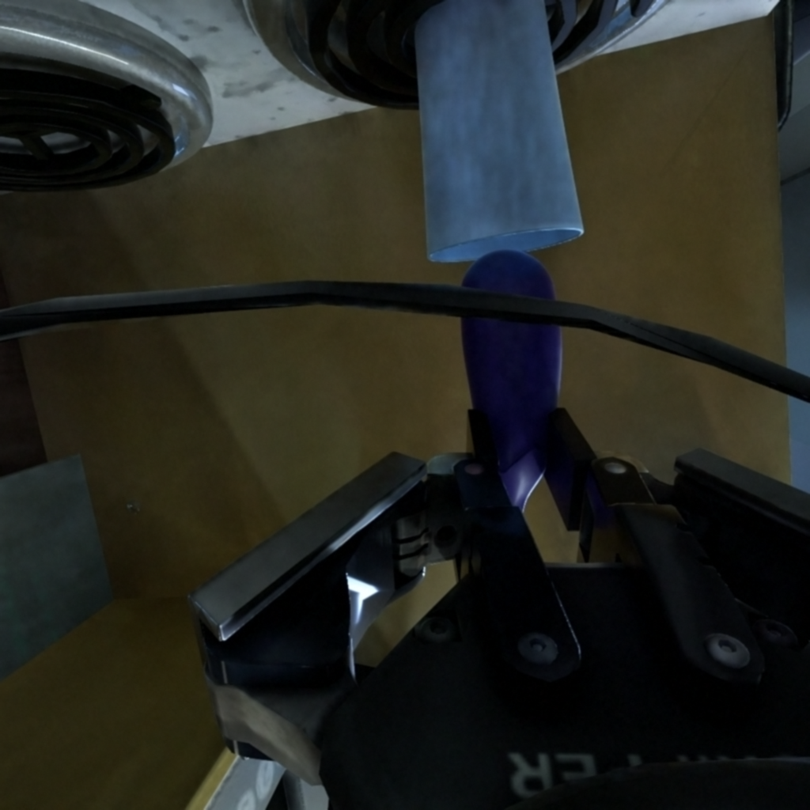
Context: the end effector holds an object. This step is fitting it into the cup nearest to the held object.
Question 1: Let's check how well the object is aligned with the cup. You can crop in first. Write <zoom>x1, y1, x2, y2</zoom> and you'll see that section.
<zoom>270, 160, 720, 610</zoom>
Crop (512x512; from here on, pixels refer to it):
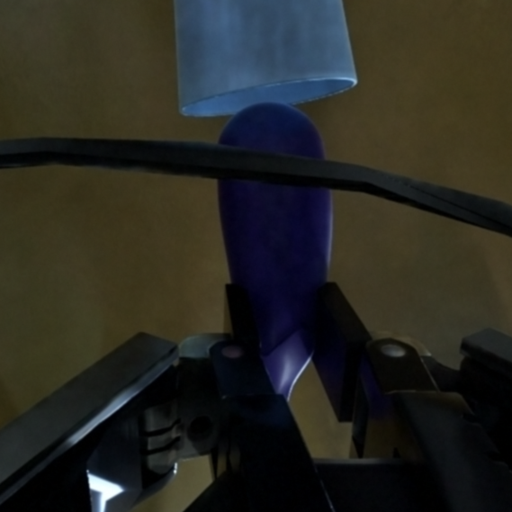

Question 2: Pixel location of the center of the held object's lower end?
[263, 104]

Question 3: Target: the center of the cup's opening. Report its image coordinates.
[265, 99]

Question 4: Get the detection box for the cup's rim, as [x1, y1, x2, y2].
[184, 79, 353, 115]

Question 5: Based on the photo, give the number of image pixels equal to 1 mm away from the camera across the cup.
0.5

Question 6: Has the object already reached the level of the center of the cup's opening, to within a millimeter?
yes

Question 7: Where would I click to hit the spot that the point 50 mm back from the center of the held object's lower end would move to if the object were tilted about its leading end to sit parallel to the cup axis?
[283, 274]

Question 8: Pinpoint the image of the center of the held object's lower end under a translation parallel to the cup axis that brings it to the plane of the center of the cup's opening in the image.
[263, 102]

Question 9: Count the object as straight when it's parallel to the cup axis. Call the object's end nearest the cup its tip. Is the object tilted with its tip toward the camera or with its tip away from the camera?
It's tilted 12° with its tip away from the camera.

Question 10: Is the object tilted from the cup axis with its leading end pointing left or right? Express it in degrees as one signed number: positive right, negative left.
2

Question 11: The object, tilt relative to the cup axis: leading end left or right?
right

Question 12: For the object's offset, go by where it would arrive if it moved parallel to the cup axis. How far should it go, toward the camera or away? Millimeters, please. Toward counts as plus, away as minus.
+5.7 mm

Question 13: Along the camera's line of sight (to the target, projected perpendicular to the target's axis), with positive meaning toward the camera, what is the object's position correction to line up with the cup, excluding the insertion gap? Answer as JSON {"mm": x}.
{"mm": 5.7}
